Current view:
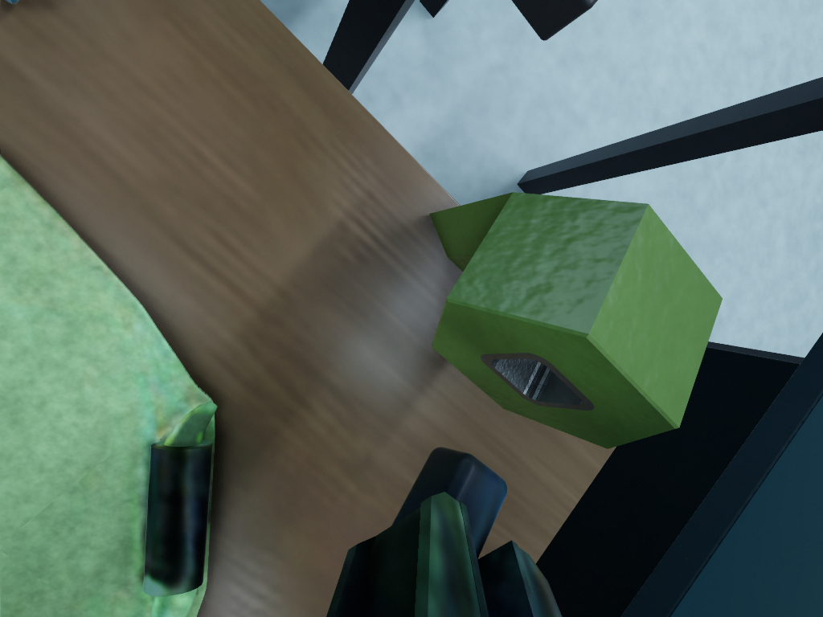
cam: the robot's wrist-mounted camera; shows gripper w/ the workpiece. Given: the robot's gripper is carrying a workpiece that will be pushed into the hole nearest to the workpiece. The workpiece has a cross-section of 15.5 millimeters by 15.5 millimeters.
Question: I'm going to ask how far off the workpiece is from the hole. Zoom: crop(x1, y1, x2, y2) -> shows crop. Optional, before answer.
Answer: crop(270, 300, 570, 600)
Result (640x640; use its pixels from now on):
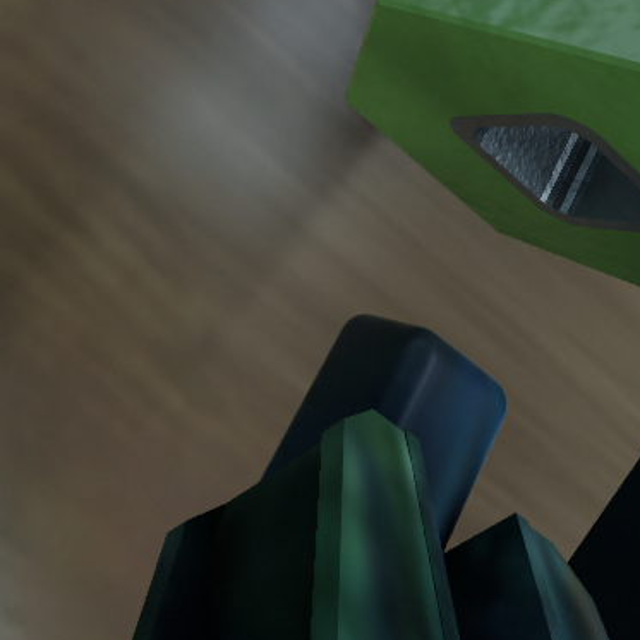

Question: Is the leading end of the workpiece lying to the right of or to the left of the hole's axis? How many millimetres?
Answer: left, 4.5 mm

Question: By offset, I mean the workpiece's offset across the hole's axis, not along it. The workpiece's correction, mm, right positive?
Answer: 4.5 mm

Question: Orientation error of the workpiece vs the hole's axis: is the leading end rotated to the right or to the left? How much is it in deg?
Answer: left, 0.6°

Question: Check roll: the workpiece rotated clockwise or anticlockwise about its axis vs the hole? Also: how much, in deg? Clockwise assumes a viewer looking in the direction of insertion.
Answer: clockwise, 0.7°

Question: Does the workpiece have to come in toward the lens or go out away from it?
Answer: out

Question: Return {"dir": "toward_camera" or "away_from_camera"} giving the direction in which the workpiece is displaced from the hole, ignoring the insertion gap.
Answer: {"dir": "toward_camera"}

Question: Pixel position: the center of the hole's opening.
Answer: [564, 174]

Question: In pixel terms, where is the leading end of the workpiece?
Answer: [433, 346]

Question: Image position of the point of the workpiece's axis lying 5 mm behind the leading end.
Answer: [412, 388]

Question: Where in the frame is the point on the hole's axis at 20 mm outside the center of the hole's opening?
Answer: [493, 320]

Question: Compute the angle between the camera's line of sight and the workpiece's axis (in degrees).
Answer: 78.6°

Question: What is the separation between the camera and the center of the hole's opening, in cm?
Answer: 12.9 cm

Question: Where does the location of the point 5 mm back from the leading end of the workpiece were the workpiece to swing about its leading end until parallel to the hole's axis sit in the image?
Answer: [411, 388]

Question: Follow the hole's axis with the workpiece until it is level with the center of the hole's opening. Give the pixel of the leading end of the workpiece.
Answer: [536, 144]
